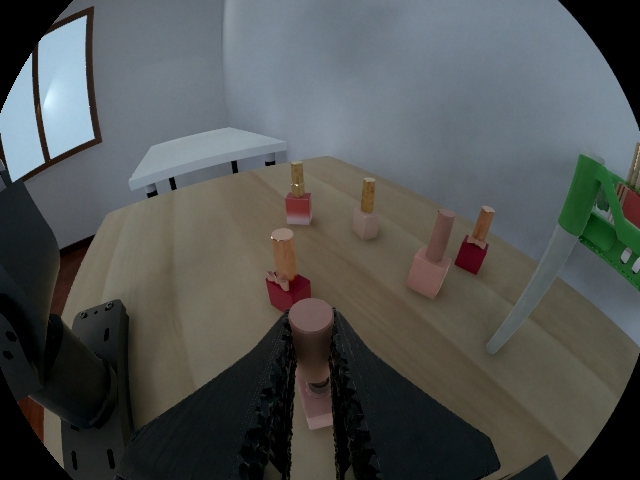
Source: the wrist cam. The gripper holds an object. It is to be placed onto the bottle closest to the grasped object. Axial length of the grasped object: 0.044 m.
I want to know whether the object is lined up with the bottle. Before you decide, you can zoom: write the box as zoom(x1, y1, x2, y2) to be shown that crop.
zoom(280, 300, 380, 400)
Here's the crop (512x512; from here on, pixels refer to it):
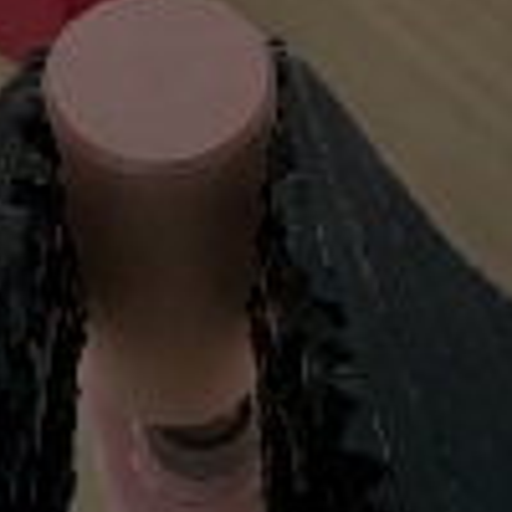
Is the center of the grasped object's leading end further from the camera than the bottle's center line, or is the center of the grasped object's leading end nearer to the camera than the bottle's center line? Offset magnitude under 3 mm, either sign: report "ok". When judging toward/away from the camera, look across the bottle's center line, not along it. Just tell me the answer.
further
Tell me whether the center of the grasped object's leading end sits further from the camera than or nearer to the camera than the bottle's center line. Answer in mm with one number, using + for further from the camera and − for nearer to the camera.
4.2
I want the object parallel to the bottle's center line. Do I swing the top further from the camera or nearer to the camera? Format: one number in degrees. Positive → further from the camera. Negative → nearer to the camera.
1
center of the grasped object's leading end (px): (173, 343)
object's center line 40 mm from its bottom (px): (160, 106)
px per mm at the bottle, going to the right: 10.5
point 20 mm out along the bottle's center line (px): (199, 316)
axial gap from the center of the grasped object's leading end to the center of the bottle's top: 6.0 mm
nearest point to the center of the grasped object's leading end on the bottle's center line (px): (201, 381)
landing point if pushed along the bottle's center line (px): (174, 368)
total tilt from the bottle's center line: 1°
